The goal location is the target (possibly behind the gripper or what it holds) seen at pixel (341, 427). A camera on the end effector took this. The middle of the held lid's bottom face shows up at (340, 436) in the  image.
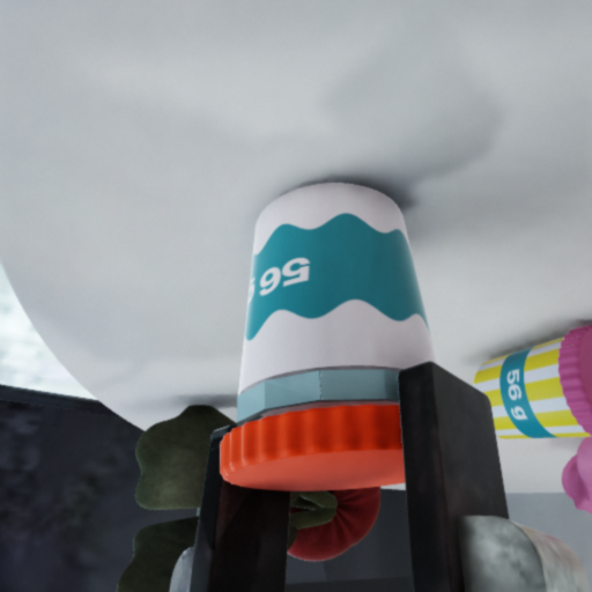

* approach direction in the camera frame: [-0.02, -0.89, 0.45]
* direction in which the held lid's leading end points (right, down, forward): [-0.05, -0.89, 0.46]
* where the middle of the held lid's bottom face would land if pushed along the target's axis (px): (340, 428)
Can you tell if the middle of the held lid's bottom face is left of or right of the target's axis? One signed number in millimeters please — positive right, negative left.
-0.2
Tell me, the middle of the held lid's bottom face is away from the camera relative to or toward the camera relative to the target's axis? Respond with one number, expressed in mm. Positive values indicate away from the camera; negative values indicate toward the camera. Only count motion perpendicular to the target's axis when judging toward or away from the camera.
1.0
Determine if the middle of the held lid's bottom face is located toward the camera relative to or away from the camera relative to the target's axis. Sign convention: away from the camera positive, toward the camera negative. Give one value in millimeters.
1.0
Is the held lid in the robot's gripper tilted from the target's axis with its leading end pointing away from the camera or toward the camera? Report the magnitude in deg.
0°
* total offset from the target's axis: 1.1 mm
